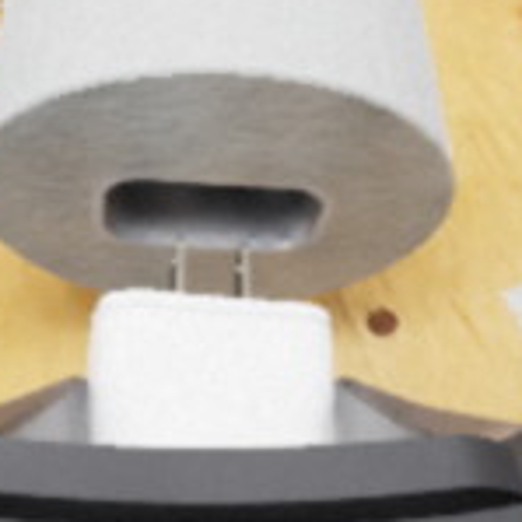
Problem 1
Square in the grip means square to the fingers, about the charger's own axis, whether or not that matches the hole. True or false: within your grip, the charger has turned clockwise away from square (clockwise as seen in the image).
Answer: True
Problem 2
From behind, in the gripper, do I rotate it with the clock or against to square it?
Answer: against
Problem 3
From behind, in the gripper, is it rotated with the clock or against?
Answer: with
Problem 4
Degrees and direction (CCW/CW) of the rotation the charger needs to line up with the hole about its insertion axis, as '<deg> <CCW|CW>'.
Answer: 8 CCW
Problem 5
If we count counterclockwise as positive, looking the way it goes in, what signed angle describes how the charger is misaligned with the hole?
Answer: -8°
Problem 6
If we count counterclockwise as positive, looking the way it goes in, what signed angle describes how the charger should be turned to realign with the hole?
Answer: 8°
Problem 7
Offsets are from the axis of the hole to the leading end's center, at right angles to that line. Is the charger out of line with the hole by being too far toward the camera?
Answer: Yes
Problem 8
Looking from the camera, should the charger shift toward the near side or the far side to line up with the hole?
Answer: Far side
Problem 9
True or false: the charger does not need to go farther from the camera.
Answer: False
